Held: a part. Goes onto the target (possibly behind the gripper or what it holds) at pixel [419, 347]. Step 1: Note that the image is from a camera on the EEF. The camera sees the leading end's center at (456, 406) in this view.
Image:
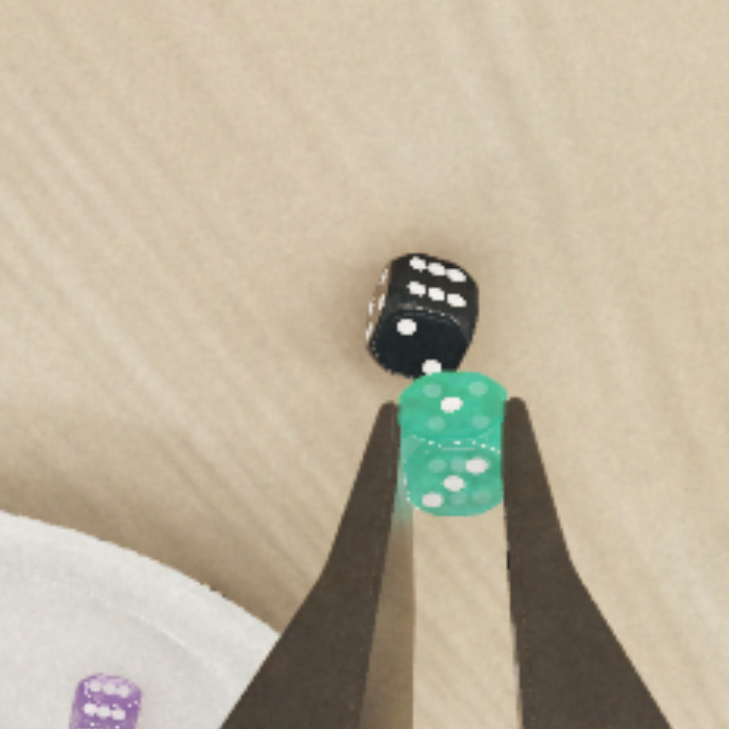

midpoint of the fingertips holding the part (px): (461, 431)
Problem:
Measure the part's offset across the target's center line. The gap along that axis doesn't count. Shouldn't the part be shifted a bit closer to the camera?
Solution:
No
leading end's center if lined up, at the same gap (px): (415, 429)
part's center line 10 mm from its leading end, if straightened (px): (455, 459)
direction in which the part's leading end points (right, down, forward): [0.06, -0.60, 0.79]
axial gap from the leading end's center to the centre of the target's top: 17.2 mm
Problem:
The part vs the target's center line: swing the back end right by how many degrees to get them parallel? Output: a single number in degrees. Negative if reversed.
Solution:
1
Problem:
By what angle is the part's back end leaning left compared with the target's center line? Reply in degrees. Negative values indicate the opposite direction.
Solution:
1
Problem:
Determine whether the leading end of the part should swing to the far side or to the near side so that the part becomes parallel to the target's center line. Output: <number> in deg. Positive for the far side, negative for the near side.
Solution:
1
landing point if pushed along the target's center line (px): (457, 324)
